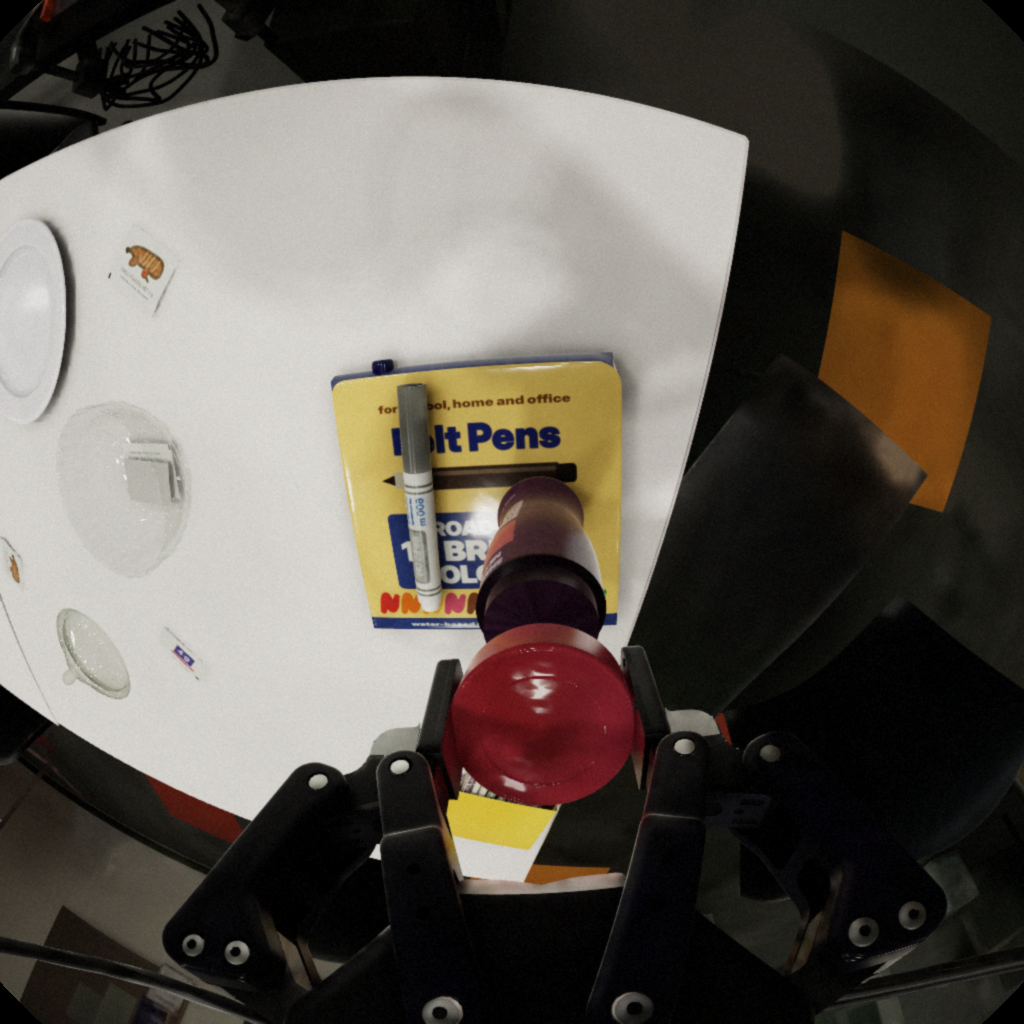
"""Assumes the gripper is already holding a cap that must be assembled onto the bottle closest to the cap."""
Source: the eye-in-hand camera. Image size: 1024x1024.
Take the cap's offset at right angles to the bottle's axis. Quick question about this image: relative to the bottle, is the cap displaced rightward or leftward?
It's displaced rightward.
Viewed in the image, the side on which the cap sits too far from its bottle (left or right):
Right
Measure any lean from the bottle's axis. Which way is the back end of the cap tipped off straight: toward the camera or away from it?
The back end is tipped toward the camera.
